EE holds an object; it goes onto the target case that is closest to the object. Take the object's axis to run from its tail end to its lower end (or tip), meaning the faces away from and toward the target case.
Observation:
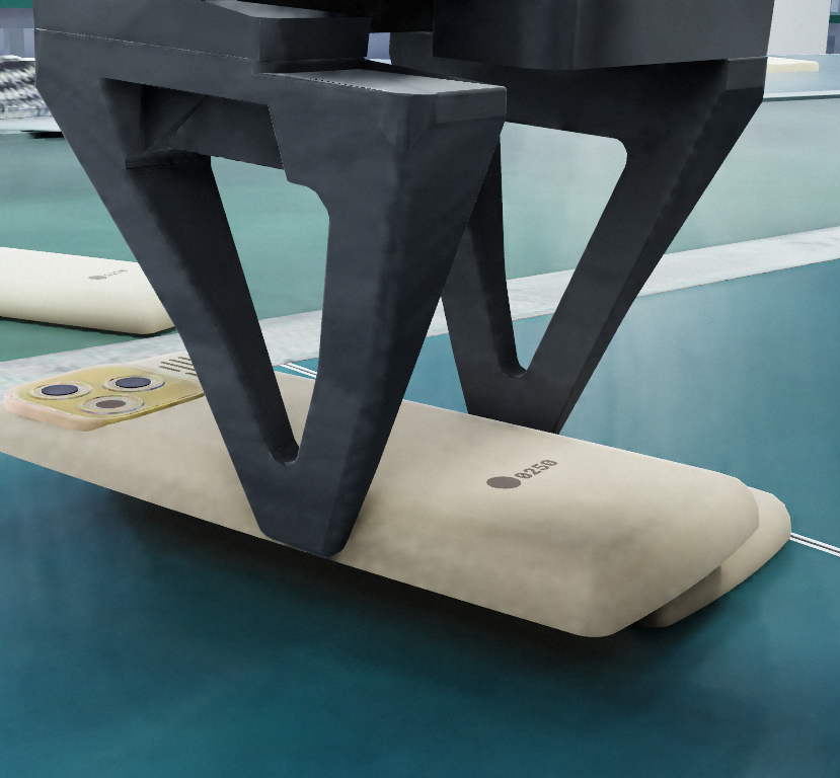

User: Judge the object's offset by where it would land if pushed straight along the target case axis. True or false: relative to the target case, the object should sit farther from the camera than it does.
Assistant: True
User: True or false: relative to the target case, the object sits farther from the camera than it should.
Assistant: False
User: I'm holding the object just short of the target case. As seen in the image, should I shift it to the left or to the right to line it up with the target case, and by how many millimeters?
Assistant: To the right, 14.0 mm
